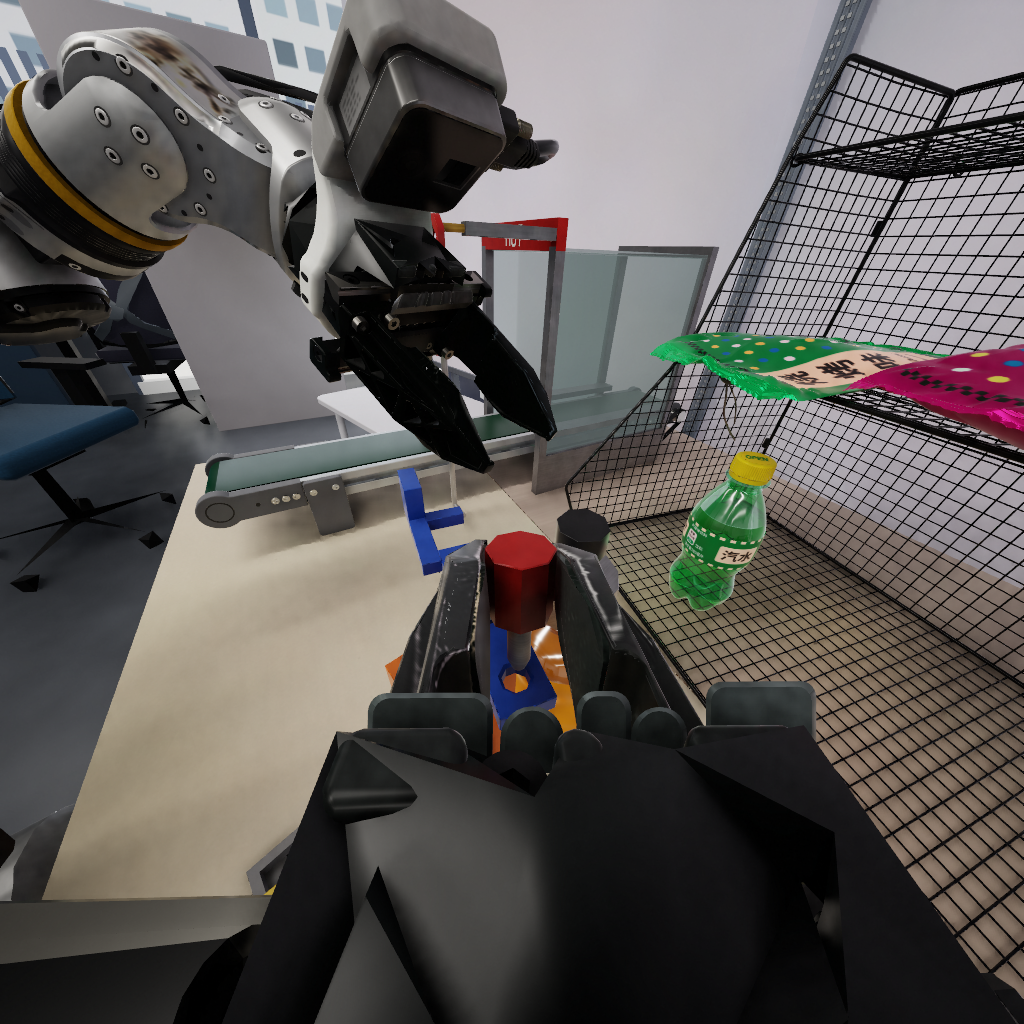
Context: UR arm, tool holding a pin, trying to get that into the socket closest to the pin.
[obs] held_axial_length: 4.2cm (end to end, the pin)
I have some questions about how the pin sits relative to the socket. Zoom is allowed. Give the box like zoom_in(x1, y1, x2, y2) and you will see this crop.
zoom_in(440, 580, 590, 730)
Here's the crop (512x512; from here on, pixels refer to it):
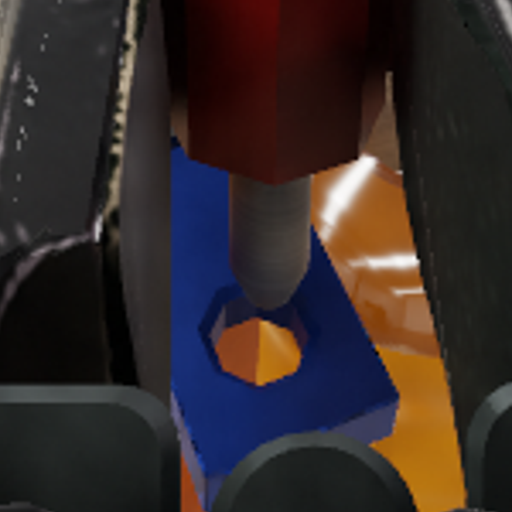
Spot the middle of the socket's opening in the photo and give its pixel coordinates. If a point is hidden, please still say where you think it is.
(259,330)
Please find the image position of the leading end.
(268,291)
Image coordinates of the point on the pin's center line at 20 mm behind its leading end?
(271,119)
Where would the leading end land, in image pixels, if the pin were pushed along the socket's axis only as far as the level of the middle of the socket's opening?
(266,308)
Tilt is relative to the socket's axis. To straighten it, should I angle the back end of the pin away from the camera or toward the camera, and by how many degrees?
Toward the camera, 9 degrees
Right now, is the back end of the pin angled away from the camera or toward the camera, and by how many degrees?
Away from the camera, 9 degrees
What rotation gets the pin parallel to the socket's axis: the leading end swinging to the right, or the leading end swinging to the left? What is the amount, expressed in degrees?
2 degrees left
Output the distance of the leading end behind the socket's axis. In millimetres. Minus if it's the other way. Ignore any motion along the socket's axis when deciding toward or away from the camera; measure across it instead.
2
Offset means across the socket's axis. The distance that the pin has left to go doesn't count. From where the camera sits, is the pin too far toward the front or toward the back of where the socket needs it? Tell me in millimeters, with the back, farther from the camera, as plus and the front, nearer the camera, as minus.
+2 mm
